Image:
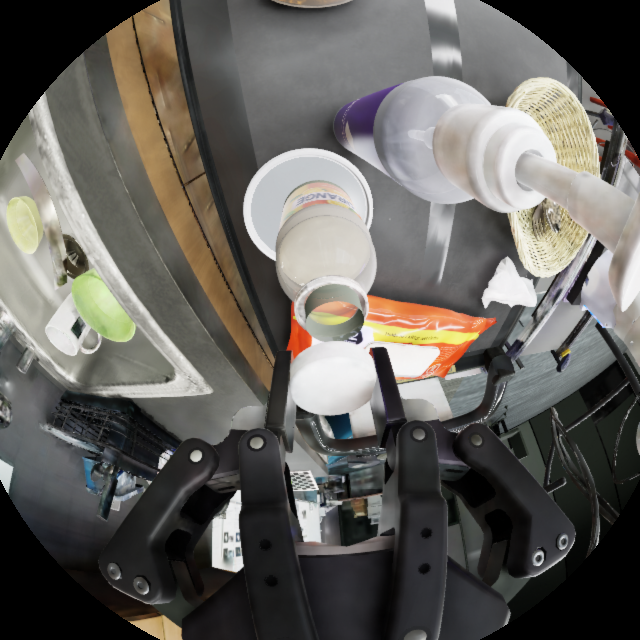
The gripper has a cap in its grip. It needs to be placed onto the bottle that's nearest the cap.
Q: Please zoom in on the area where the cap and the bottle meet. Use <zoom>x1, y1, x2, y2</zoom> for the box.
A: <zoom>230, 250, 420, 440</zoom>
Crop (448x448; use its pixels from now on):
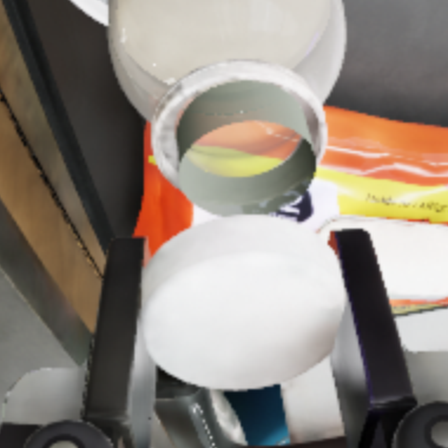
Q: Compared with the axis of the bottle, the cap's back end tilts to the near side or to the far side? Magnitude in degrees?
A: 10° to the near side
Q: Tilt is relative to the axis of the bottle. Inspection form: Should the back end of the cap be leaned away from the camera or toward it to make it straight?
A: The back end should be leaned 10° away from the camera.
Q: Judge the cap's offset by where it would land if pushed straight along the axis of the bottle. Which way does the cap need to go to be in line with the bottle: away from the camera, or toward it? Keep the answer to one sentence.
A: It needs to go toward the camera.
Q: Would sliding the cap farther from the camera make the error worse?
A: Yes
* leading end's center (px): (242, 292)
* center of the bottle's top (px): (239, 147)
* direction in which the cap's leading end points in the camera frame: [-0.06, -0.58, 0.81]
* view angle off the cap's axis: 49°
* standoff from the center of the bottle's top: 28.8 mm
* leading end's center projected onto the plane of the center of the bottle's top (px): (228, 171)
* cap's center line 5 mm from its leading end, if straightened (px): (244, 317)
